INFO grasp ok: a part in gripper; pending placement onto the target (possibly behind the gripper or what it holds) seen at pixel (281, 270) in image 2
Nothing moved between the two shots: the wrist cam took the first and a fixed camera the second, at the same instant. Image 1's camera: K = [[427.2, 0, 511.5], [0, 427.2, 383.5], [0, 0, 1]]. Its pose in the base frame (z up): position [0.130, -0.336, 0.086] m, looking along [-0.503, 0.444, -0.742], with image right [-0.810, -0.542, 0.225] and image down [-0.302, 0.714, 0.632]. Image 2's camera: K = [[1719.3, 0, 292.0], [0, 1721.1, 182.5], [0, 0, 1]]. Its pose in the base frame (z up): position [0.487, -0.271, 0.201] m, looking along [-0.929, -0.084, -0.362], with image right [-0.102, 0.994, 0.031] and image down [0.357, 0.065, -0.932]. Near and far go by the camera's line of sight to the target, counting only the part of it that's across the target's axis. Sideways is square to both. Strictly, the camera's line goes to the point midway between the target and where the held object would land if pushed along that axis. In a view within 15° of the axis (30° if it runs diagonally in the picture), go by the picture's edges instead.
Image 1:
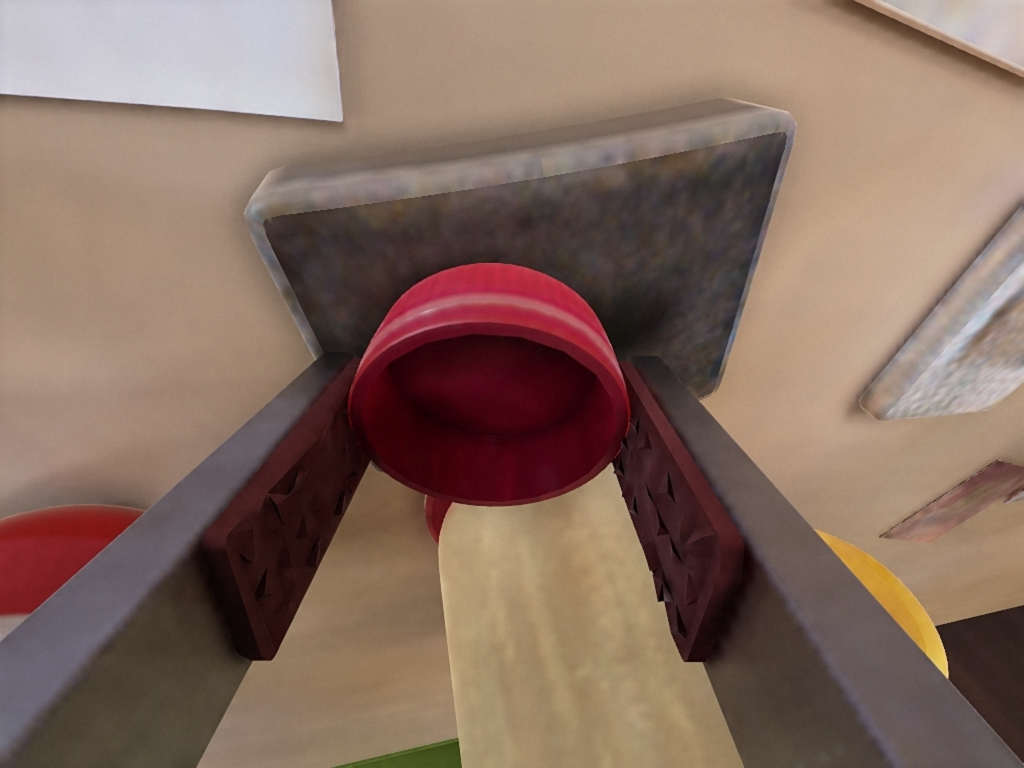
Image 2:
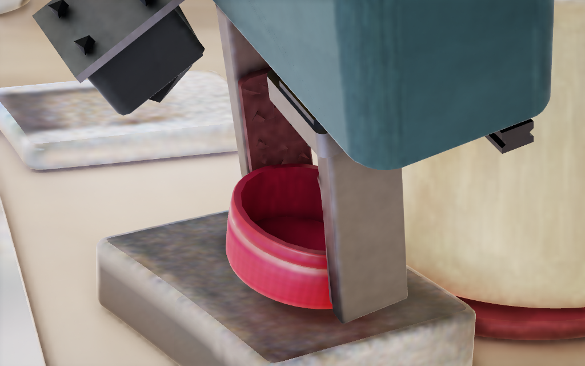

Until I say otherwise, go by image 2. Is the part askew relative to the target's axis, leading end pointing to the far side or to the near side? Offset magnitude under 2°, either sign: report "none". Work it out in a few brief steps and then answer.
If it were straight, the part would be seen about 66° from end-on
It's seen about 56° from end-on
Its tail end leans 66 - 56 = 10° to the near side, so its leading end points to the far side
So: Far side

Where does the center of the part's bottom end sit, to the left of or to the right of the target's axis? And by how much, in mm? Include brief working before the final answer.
Leading end at (302, 265), target at (281, 270)
Gap along the axis ≈ 7.0 mm
Pushed straight on, it lands at (301, 290)
Its miss has a component of 20.3 px right
Scale that way ≈ 3.94 px/mm
Offset = 20.3 / 3.94 = 5.2 mm
So: 5.2 mm right

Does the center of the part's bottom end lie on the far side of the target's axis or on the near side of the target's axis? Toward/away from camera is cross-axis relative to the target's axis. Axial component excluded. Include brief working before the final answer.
Image 2: leading end at (302, 265), target at (281, 270)
Image 1: leading end at (494, 359), target at (551, 334)
Let g be the gap along the axis, d the offset away from image 2's camera, and s the offset to the right in image 2
s ≈ 5.1 mm
In image 2 it looks 1.6 mm out along the axis: 0.91 g + 0.41 d = 1.6
In image 1 it looks -11.0 mm across the axis (right is positive): 0.57 d - 0.82 s = -11.0
Solving: g = 7.1 mm, d = -12.0 mm
So: Near side

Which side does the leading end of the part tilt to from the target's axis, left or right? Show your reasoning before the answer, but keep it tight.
Leading end at (302, 265)
10 mm back along its center line: (309, 232)
If it were straight, that would be at (303, 228)
The difference has a component of 6.2 px right
At about 4.05 px/mm, that's 6.2 / 4.05 = 1.5 mm
Its tail end leans asin(1.5 / 10) = 9° that way, so its leading end points left
So: Left
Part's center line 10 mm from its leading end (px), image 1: (491, 399)
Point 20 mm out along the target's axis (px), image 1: (587, 401)
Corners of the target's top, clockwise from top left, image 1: (234, 207), (810, 111), (718, 401), (377, 484)
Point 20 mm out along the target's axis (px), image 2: (284, 198)
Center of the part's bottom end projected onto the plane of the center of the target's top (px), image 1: (486, 337)

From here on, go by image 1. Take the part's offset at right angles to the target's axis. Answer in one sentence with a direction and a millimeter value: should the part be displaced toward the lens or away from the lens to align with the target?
It should be displaced 5.5 mm away from the lens.

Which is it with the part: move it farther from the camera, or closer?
Move it farther from the camera, 5.5 mm.
